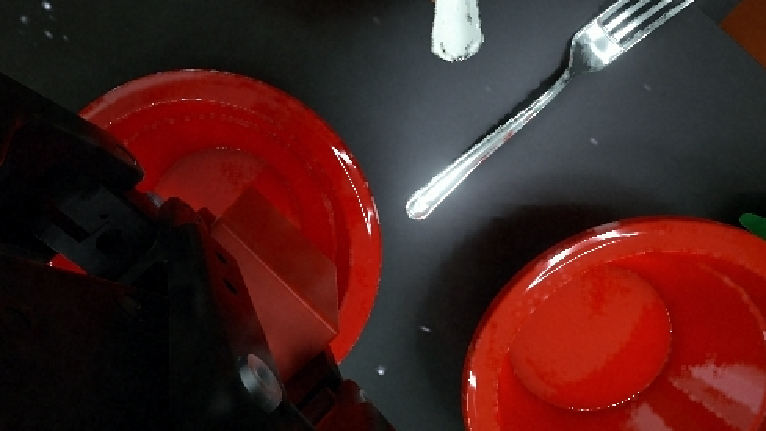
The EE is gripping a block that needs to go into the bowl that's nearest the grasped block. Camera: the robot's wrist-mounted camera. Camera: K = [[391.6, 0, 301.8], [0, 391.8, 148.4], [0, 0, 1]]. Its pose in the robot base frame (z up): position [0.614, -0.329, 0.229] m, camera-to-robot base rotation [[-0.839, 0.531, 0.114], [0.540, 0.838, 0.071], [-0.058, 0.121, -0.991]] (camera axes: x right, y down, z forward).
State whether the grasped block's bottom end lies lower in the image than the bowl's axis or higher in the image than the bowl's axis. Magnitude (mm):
10.2 mm higher

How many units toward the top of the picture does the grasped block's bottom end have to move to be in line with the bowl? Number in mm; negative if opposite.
-10.2

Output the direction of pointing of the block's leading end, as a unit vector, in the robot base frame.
[0.00, 0.00, -1.00]

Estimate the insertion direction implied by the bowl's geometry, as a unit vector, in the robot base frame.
[0.00, 0.00, -1.00]

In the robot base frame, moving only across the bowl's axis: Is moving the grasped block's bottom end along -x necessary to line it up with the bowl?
no

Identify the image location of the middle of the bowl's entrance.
(196, 255)

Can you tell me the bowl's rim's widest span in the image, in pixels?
307

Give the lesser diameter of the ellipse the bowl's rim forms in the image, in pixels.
288

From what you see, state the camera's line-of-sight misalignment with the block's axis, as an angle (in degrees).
25

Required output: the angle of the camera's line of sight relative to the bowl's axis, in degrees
28

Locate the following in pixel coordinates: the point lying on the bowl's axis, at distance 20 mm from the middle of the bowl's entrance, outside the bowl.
(181, 273)

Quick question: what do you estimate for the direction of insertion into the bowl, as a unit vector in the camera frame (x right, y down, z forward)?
[0.06, -0.12, 0.99]

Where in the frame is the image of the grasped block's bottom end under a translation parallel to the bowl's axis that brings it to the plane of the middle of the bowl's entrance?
(266, 236)

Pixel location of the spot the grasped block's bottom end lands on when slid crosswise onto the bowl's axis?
(171, 285)

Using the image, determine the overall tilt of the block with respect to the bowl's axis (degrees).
0
